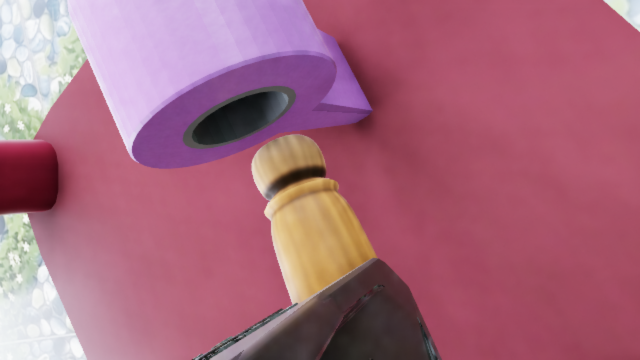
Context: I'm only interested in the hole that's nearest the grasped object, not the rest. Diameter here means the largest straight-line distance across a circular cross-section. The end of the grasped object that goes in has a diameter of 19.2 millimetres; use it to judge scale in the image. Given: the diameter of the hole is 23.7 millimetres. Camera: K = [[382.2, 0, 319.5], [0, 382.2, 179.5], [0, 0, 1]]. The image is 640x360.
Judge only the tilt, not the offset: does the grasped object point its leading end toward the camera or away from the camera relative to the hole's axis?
Away
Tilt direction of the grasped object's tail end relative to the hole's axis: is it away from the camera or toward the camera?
Toward
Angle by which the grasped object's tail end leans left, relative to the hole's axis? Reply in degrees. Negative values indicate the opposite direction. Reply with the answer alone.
3.7
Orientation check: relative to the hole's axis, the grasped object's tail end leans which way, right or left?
Left
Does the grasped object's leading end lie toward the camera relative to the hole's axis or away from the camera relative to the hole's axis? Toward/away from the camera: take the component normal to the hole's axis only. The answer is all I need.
Away
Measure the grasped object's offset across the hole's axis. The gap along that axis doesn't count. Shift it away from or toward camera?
Toward
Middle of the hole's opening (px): (241, 119)
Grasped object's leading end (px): (281, 150)
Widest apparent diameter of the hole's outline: 104 px
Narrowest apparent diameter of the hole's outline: 36 px
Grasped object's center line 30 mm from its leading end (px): (326, 259)
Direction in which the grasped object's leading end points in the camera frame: [-0.38, -0.85, 0.36]
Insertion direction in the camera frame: [-0.44, -0.89, 0.12]
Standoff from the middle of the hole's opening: 8 mm
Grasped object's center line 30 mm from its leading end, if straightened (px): (333, 257)
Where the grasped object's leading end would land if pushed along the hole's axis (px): (268, 123)
